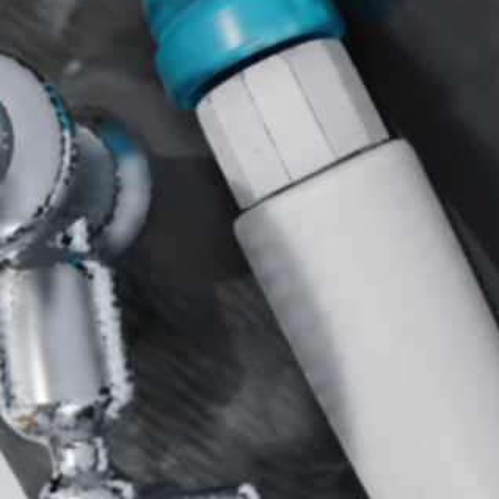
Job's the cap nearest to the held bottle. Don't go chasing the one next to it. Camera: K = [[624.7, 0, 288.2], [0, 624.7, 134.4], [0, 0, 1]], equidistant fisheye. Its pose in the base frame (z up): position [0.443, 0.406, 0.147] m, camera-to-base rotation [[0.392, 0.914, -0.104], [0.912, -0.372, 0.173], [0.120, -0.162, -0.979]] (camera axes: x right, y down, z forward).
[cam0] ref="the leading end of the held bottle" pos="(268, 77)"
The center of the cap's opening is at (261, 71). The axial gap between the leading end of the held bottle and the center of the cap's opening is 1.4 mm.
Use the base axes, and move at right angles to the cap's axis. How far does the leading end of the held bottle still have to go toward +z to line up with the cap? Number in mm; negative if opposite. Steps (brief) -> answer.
Move to the right ≈ -0.7 mm, along [-0.03, 0.98, 0.18]
Move further from the camera ≈ -1.7 mm, along [0.00, 0.18, -0.98]
z: -0.7 × 0.18 + -1.7 × -0.98 = 1.5 mm
Answer: +1.5

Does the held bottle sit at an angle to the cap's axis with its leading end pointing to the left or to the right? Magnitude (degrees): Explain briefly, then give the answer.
Leading end at (268, 77)
50 mm back along its center line: (374, 295)
If it were straight, that would be at (371, 296)
The difference has a component of 4.0 px to the right
At about 4.89 px/mm, that's 4.0 / 4.89 = 0.8 mm
Its rear end leans asin(0.8 / 50) = 1° that way, so its leading end points to the left
Answer: 1 deg left

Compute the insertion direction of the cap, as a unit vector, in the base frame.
[-1.00, -0.03, 0.00]

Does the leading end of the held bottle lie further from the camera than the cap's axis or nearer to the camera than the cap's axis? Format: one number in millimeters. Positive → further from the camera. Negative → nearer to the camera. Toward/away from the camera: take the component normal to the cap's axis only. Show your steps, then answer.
Leading end at (268, 77), cap at (261, 71)
Gap along the axis ≈ 1.4 mm
Pushed straight in, it lands at (265, 71)
Its miss has a component of 1.7 px further from the camera
Scale that way ≈ 1.01 px/mm
Offset = 1.7 / 1.01 = 1.7 mm
Answer: +1.7

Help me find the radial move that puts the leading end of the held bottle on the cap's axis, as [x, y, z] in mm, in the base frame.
[0.0, -1.0, 1.6]
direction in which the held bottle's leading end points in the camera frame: [-0.44, -0.89, 0.11]
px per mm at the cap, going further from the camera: 1.0
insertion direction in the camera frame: [-0.42, -0.90, 0.10]
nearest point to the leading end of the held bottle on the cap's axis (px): (264, 77)
